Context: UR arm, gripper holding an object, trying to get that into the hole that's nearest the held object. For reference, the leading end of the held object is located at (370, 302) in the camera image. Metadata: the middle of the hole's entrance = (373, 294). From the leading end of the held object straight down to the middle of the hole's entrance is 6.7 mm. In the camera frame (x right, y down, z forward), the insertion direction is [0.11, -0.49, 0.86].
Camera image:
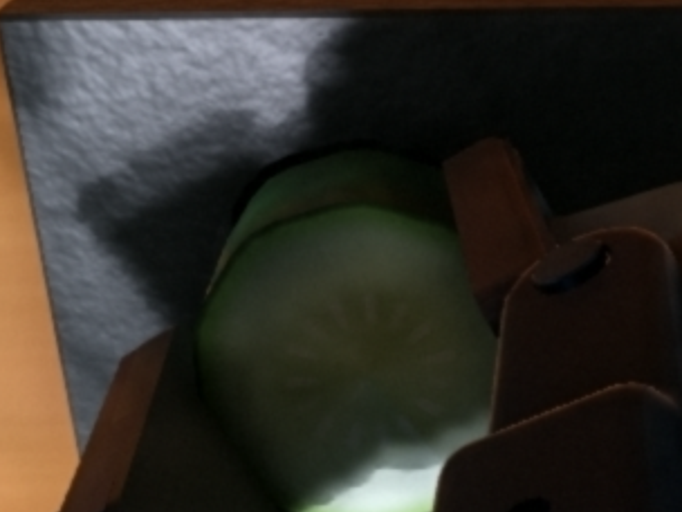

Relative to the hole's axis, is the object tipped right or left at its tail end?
right
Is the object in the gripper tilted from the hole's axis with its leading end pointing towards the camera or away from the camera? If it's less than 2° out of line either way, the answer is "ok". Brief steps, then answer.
If it were straight, the object would be seen about 31° from end-on
It's seen about 21° from end-on
Its tail end leans 31 - 21 = 10° towards the camera, so its leading end points away from the camera
So: away
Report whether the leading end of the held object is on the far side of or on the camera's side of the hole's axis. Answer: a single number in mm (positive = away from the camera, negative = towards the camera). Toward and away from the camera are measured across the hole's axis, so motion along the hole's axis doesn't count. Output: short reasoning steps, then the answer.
Leading end at (370, 302), hole at (373, 294)
Gap along the axis ≈ 6.7 mm
Pushed straight in, it lands at (375, 274)
Its miss has a component of 20.7 px towards the camera
Scale that way ≈ 7.26 px/mm
Offset = 20.7 / 7.26 = 2.9 mm
So: -2.9
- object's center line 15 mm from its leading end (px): (368, 355)
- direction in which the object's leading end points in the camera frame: [0.03, -0.35, 0.94]
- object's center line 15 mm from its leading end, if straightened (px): (356, 375)
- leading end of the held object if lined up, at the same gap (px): (367, 323)
